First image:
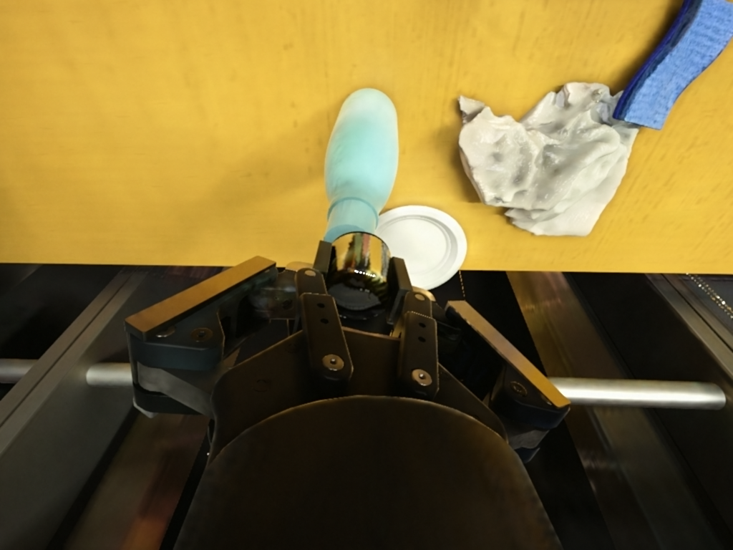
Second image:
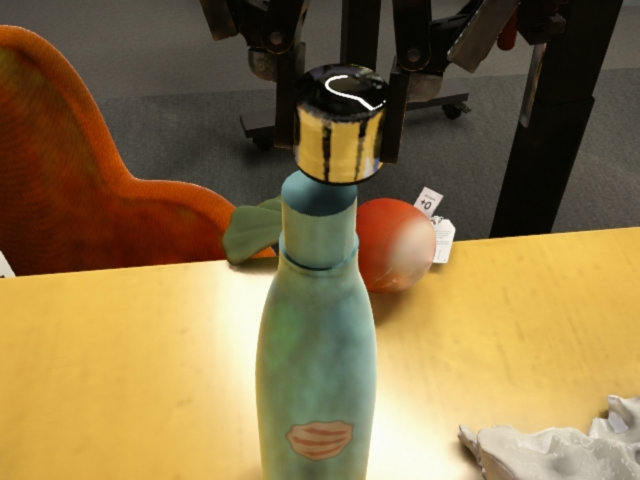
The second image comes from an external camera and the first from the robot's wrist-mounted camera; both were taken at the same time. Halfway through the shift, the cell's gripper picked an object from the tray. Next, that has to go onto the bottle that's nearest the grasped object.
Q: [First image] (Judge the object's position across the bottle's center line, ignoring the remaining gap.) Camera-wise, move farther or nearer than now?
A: Farther
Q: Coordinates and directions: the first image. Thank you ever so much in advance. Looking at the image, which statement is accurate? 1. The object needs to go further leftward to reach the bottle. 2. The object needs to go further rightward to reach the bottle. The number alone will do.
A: 1
